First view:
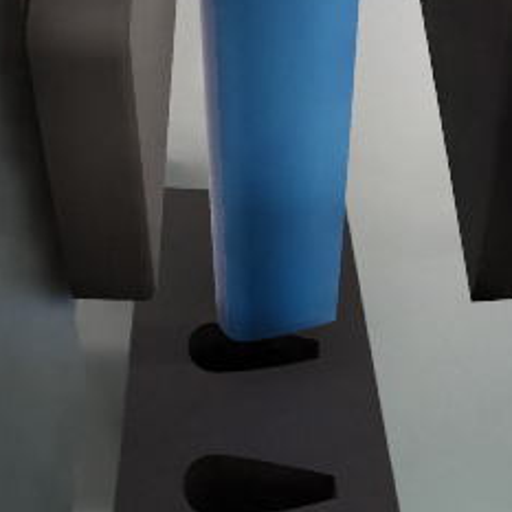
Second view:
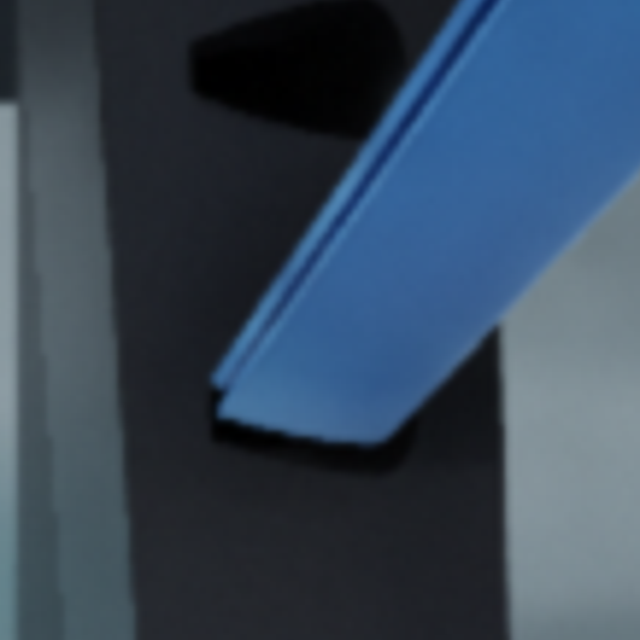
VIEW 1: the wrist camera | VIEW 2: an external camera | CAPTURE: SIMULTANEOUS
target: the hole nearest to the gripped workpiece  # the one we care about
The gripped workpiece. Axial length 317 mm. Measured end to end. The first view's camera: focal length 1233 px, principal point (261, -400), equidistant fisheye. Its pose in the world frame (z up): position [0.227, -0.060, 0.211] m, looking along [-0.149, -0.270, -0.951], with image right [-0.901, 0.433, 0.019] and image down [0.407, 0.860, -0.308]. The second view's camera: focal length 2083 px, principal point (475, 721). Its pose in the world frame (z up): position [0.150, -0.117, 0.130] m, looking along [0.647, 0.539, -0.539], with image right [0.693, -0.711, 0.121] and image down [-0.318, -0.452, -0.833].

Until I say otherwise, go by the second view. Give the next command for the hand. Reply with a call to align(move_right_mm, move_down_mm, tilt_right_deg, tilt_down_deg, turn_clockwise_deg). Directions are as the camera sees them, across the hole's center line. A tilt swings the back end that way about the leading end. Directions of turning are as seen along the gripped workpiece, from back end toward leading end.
align(2.1, 1.6, -3, 22, 0)
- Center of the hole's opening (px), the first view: (253, 348)
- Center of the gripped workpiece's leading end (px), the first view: (276, 312)
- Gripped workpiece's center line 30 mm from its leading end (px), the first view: (277, 155)
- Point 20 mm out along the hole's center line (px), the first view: (263, 209)
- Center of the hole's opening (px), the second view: (316, 411)
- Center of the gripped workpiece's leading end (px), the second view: (309, 392)
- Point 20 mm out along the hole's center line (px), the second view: (395, 427)
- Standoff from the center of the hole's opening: 6.9 mm
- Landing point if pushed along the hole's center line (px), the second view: (286, 388)
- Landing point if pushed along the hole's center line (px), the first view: (272, 357)

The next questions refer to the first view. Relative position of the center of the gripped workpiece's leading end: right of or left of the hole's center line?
Right
